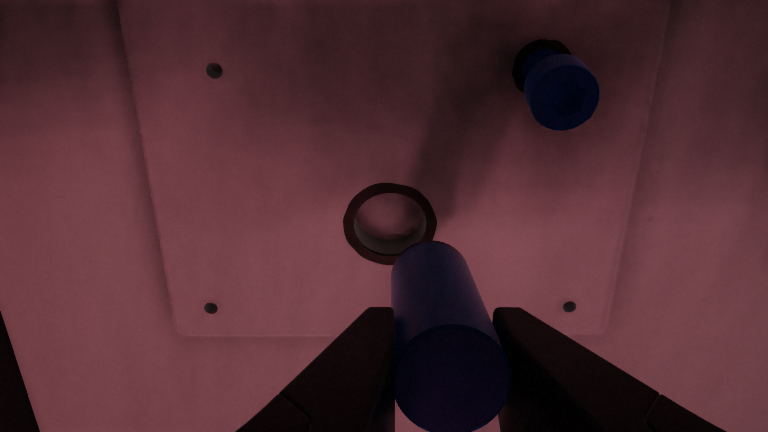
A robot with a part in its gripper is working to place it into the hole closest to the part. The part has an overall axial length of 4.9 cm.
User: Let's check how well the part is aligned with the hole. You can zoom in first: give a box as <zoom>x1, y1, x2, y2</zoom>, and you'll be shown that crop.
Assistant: <zoom>270, 2, 700, 432</zoom>
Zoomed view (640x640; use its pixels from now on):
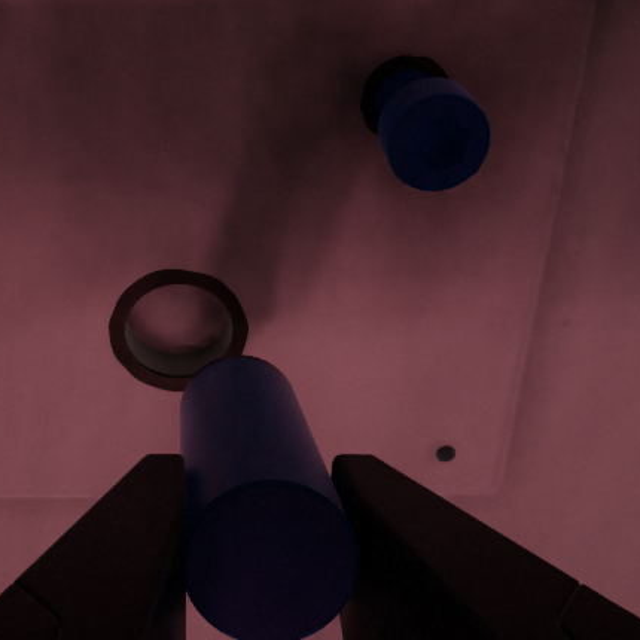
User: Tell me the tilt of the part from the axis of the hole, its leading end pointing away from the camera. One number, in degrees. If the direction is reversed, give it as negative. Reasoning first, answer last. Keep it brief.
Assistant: If it were straight, the part would be seen about 34° from end-on
It's seen about 16° from end-on
Its tail end leans 34 - 16 = 18° closer to the camera, so its leading end points farther from the camera
Answer: +18
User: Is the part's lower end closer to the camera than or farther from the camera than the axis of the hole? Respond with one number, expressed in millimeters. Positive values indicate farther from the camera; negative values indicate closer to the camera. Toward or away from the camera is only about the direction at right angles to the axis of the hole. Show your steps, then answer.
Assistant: Leading end at x=238, y=410, hole at x=178, y=332
Gap along the axis ≈ 24.1 mm
Pushed straight in, it lands at x=227, y=325
Its miss has a component of 3.4 px closer to the camera
Scale that way ≈ 5.53 px/mm
Offset = 3.4 / 5.53 = 0.6 mm
Answer: -0.6
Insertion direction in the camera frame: [-0.01, -0.48, 0.88]
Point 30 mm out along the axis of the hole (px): x=182, y=444
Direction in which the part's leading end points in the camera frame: [0.01, -0.19, 0.98]
